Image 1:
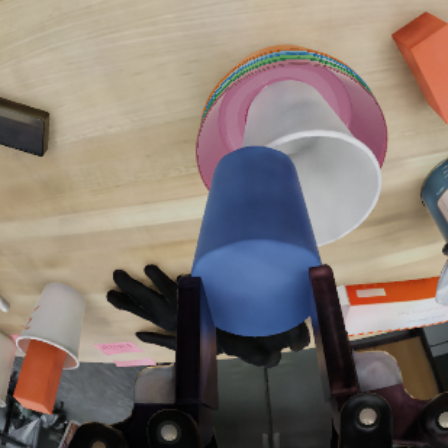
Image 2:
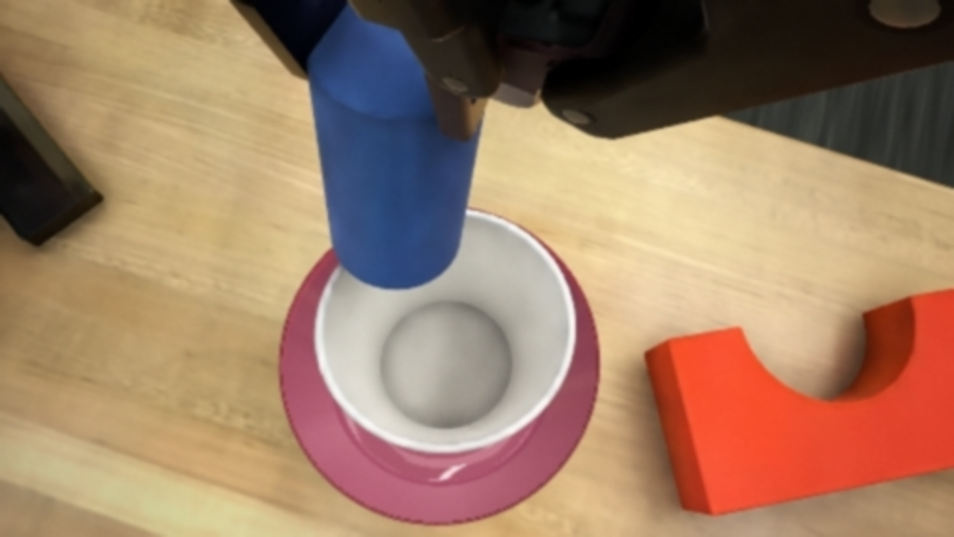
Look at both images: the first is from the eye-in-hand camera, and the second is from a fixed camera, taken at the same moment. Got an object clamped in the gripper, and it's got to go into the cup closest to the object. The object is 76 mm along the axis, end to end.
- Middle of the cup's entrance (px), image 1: (306, 199)
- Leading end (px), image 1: (255, 183)
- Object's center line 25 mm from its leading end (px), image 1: (257, 209)
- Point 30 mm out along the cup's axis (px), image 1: (316, 241)
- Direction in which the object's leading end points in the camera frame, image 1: [-0.07, -0.33, 0.94]
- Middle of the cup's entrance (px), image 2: (446, 323)
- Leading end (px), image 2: (396, 234)
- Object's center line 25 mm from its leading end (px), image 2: (399, 187)
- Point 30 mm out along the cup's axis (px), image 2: (446, 300)
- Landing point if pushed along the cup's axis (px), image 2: (398, 240)
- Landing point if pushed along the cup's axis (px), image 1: (254, 175)
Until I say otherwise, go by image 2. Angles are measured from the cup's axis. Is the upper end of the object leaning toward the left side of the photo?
No
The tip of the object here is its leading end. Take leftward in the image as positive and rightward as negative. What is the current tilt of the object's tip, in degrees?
7°
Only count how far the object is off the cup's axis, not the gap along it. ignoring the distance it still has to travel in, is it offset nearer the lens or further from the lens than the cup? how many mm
further from the lens, 28.9 mm
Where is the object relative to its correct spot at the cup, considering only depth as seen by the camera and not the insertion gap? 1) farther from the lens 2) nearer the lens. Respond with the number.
1
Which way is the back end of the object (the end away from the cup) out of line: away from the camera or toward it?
Away from the camera
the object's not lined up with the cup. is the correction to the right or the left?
to the right
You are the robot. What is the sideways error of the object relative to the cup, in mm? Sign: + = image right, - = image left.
-11.6 mm
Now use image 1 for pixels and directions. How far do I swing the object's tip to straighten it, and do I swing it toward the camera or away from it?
13°, toward the camera
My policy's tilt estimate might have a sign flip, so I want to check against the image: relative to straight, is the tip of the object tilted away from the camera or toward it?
The tip is tilted away from the camera.
